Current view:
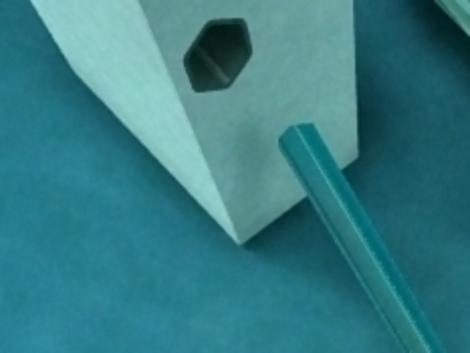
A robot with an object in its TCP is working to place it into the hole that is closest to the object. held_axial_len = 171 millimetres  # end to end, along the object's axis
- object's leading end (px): (294, 132)
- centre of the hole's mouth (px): (219, 56)
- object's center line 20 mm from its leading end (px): (365, 252)
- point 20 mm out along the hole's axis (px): (320, 172)
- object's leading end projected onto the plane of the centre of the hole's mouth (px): (246, 78)
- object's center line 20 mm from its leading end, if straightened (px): (382, 234)
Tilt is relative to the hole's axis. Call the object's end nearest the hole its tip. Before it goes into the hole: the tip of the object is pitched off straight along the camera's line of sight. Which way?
Toward the lens
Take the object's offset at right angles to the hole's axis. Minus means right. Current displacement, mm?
-1.0 mm
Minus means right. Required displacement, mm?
1.0 mm
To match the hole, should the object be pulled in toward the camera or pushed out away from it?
Pulled in
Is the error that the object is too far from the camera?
Yes
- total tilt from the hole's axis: 15°
